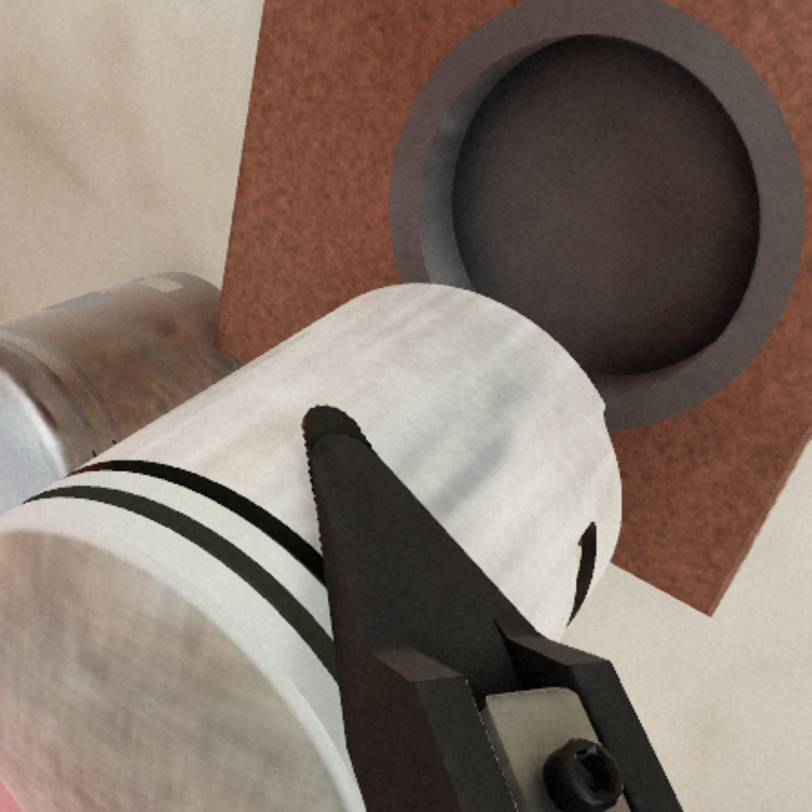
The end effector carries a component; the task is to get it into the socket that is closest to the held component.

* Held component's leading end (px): [444, 463]
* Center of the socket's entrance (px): [572, 227]
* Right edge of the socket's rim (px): [757, 253]
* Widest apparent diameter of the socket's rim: 364 px
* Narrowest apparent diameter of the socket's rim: 340 px
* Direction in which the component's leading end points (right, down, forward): [0.52, -0.44, 0.73]
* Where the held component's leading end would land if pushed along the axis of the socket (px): [547, 384]
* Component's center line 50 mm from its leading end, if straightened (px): [230, 627]
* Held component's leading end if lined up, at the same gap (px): [464, 282]
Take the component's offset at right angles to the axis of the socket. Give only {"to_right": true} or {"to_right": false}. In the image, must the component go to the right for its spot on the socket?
{"to_right": true}
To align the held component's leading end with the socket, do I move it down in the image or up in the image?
Up
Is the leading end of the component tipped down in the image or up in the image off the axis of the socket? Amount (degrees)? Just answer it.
Up, 4°
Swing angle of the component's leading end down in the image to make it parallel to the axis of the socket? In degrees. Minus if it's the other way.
4
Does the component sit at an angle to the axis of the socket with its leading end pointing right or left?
Left
